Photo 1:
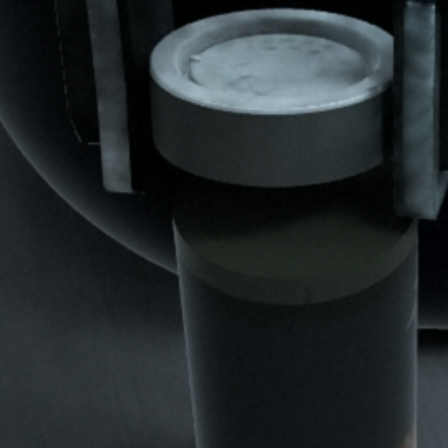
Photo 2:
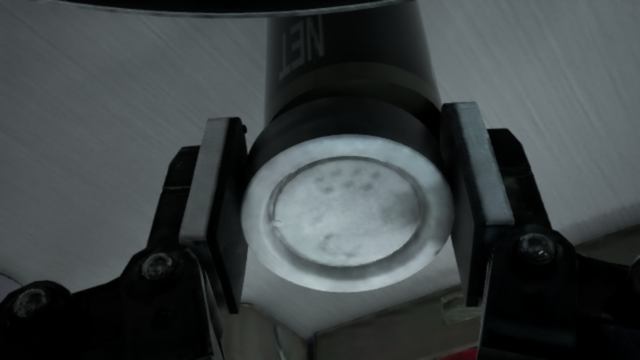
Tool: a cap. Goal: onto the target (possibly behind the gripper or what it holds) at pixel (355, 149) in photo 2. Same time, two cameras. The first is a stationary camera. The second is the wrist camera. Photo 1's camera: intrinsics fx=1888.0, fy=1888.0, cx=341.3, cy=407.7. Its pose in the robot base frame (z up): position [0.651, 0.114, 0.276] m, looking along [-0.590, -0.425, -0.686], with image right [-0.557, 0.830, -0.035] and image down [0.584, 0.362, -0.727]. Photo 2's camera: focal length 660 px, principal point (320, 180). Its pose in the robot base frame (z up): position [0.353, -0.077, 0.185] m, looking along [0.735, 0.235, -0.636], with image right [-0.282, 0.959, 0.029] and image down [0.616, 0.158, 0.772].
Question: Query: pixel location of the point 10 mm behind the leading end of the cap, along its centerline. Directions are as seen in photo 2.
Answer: (346, 213)
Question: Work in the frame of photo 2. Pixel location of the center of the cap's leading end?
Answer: (344, 179)
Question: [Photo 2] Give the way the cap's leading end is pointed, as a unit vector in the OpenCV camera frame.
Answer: [-0.01, -0.65, 0.76]
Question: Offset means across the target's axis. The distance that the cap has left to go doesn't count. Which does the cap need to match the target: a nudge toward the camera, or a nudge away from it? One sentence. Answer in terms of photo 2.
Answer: It needs a nudge away from the camera.
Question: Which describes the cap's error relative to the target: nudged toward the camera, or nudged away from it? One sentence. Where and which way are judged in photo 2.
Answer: It's nudged toward the camera.
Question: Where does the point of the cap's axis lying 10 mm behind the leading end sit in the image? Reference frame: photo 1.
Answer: (277, 72)
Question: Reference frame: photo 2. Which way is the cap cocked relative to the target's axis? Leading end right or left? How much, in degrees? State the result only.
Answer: 0.4° right
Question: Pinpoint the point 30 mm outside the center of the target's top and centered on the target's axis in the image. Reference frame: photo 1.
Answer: (284, 43)
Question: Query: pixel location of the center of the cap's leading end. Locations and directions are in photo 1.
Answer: (278, 130)
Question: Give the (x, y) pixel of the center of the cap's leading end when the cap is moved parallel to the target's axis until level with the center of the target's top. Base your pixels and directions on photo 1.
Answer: (282, 186)
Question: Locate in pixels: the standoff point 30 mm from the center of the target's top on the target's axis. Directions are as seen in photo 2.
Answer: (365, 266)
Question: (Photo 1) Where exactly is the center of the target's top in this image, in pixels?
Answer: (294, 200)
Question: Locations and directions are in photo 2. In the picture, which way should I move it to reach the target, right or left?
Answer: right
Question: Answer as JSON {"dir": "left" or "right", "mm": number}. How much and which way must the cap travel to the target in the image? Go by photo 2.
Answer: {"dir": "right", "mm": 2.9}
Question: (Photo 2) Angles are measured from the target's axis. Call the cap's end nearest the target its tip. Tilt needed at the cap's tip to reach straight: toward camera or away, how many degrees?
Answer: Toward, 10.4°
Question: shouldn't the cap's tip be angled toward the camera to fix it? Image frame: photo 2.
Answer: yes
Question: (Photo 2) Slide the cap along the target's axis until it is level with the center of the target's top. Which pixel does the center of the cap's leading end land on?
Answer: (341, 139)
